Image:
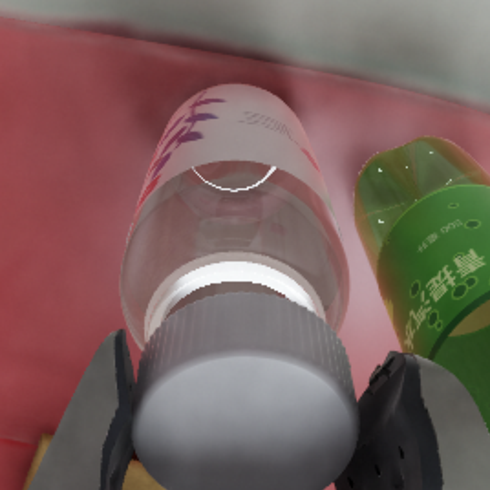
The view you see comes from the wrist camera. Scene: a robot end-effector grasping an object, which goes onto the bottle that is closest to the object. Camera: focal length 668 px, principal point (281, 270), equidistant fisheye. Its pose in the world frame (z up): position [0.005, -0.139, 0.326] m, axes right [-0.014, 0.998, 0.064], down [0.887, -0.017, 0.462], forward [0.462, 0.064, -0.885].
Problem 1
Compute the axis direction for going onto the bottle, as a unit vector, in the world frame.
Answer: [0.00, 0.00, -1.00]

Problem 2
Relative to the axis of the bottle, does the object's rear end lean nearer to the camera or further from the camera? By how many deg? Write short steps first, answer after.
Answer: Leading end at (244, 382)
10 mm back along its center line: (244, 415)
If it were straight, that would be at (245, 414)
The difference has a component of 1.0 px further from the camera
At about 4.08 px/mm, that's 1.0 / 4.08 = 0.2 mm
Its rear end leans asin(0.2 / 10) = 1° that way, so its leading end points nearer to the camera
So: Further, 1°

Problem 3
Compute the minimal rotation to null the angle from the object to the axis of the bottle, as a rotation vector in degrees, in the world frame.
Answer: [-1, -1, 0]

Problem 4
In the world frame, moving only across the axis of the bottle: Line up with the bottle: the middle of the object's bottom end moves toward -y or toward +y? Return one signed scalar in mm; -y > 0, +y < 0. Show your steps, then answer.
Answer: Move to the right ≈ -1.8 mm, along [0.00, 1.00, 0.00]
Move further from the camera ≈ 6.9 mm, along [1.00, 0.00, 0.00]
y: -1.8 × 1.0 + 6.9 × 0.0 = -1.8 mm
So: 1.8

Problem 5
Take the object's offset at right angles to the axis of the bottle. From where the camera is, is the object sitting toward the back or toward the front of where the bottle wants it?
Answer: front
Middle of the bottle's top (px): (235, 349)
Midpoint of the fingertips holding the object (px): (248, 329)
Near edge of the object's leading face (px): (243, 290)
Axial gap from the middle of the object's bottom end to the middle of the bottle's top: 21.7 mm
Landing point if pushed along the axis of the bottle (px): (242, 324)
